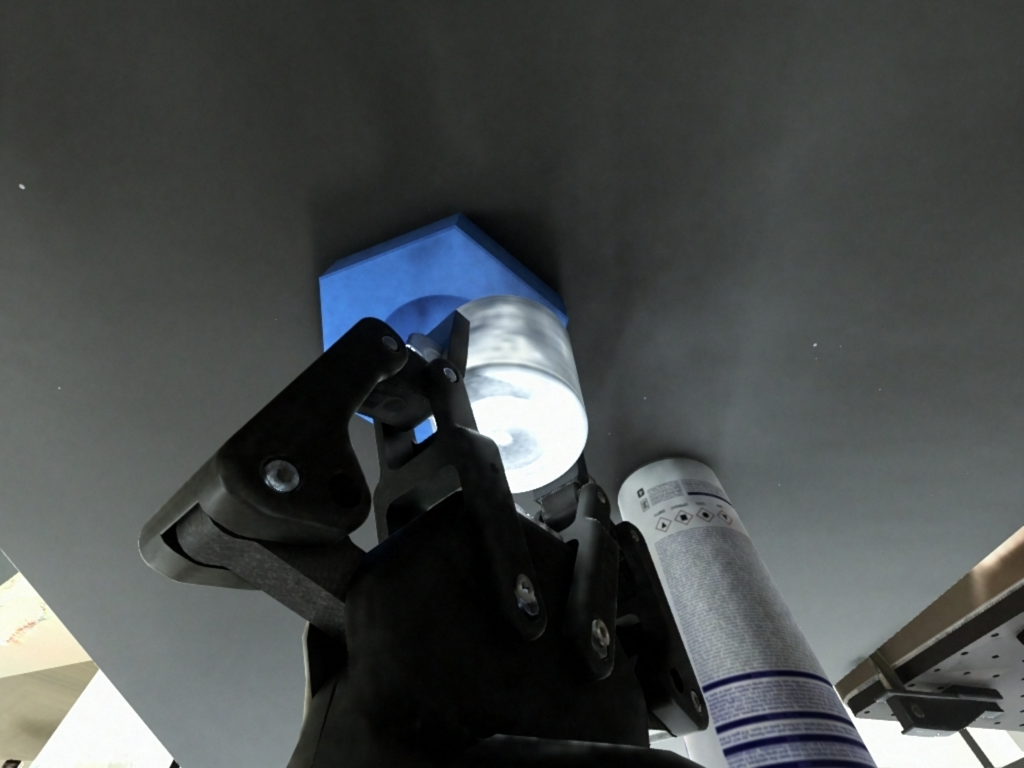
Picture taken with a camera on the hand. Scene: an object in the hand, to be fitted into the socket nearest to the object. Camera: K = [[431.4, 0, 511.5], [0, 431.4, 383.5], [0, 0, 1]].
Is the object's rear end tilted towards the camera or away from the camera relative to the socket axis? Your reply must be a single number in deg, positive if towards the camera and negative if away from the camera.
-3
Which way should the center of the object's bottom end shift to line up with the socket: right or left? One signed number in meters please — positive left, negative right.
0.0238
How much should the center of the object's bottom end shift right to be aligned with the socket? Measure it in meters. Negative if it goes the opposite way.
-0.0238
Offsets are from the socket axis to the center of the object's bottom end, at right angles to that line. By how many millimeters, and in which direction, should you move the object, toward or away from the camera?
6.9 mm away from the camera
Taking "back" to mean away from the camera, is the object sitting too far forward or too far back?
too far forward
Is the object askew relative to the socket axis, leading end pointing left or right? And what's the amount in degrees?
left, 1°
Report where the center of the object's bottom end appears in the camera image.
(497, 358)
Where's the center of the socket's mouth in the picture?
(441, 360)
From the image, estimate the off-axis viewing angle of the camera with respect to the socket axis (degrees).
31°
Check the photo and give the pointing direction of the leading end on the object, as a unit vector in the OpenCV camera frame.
[-0.01, -0.59, 0.80]
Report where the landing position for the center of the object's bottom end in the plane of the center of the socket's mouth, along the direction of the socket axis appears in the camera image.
(497, 355)
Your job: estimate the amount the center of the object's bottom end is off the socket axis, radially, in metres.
0.0248 m
